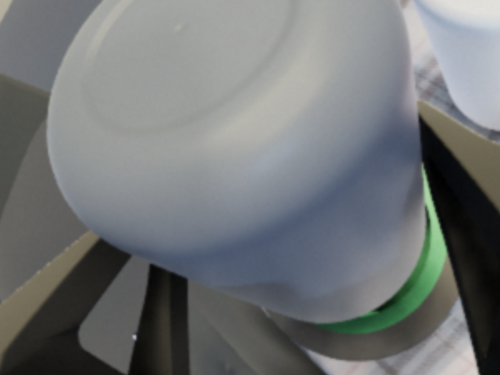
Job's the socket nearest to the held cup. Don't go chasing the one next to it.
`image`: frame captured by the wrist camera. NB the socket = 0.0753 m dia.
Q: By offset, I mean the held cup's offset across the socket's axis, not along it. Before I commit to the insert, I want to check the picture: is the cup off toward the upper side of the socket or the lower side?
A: It's off toward the upper side in the picture.
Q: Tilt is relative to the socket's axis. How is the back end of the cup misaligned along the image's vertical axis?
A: Tilted up
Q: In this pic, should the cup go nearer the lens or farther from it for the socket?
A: Farther
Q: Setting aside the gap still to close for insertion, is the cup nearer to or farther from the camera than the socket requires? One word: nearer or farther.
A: nearer
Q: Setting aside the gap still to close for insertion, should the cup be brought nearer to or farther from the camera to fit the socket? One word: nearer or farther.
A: farther
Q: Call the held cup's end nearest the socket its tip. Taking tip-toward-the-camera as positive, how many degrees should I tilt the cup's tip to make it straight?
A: 9 degrees
